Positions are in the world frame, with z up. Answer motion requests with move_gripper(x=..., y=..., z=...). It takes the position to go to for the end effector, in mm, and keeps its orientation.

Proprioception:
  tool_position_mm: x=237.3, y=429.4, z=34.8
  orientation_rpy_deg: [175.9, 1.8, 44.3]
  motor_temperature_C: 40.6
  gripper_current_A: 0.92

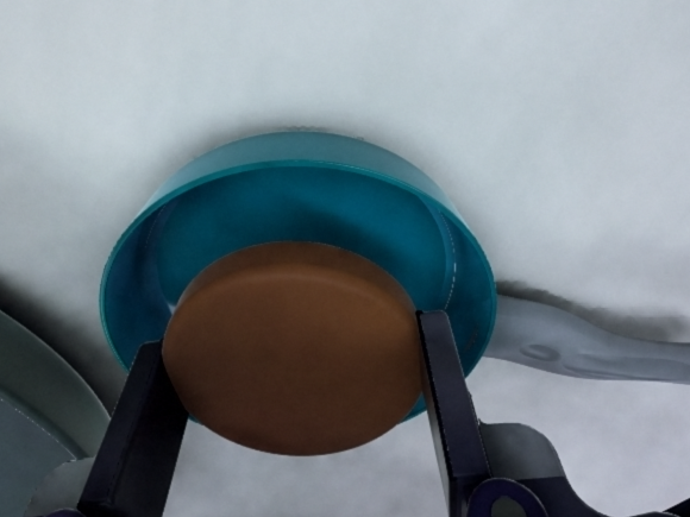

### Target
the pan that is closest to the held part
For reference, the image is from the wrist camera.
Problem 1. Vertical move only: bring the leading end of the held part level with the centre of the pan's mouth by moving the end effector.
move_gripper(x=237.3, y=429.4, z=26.3)
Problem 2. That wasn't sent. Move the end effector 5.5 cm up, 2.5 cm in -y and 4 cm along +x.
move_gripper(x=277.3, y=404.4, z=89.8)
